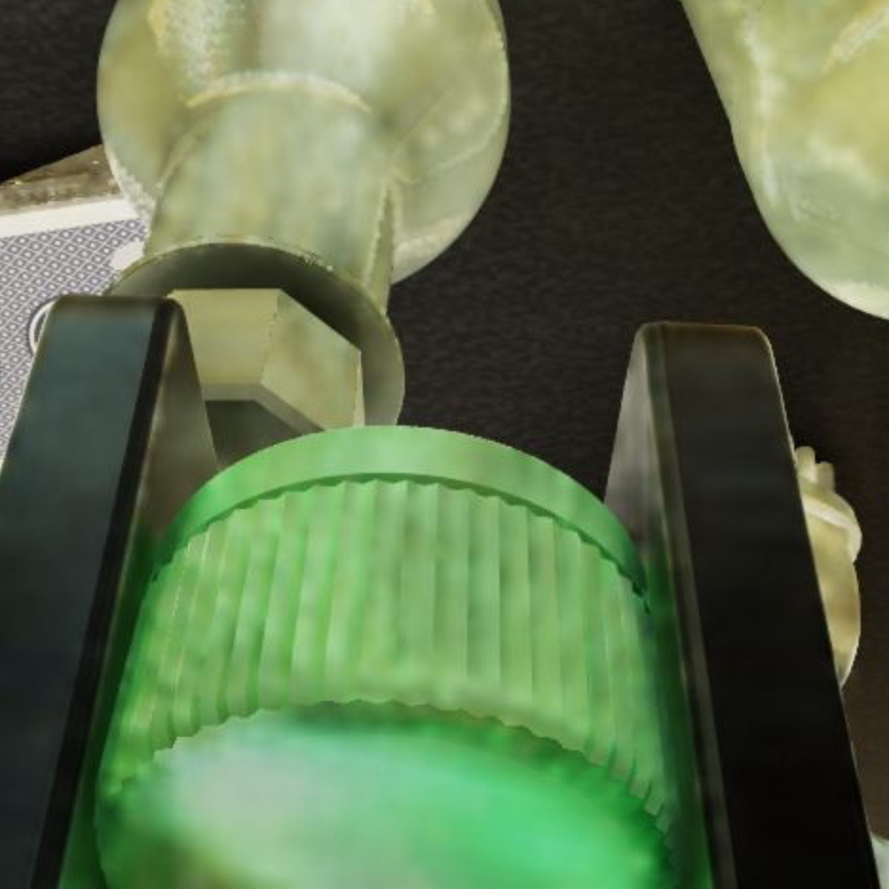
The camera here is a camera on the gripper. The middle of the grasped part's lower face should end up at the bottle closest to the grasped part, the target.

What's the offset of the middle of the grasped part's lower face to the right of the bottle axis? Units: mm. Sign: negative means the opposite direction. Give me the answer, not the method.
12

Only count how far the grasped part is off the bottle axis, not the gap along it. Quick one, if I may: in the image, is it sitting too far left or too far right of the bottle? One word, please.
right

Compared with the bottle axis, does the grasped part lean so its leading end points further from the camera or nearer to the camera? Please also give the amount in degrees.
nearer, 2°

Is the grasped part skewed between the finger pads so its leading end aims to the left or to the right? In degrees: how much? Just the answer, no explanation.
0°

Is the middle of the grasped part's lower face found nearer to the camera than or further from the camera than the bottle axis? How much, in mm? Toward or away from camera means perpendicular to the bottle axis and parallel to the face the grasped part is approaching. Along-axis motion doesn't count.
nearer, 14 mm

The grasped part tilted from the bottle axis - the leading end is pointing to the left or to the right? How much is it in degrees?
0°

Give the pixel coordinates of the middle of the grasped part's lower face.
(399, 612)

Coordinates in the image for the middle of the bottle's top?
(217, 493)

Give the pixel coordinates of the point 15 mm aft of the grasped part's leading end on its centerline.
(383, 876)

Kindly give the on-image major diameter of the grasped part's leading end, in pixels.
497 px

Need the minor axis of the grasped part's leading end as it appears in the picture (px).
337 px

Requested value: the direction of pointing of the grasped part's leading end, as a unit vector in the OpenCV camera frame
[0.05, -0.60, 0.80]

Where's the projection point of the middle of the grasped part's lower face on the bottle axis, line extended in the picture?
(159, 749)

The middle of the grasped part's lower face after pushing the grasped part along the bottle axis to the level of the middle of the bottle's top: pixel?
(411, 364)

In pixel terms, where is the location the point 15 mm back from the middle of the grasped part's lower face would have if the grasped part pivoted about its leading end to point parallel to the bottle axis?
(387, 869)
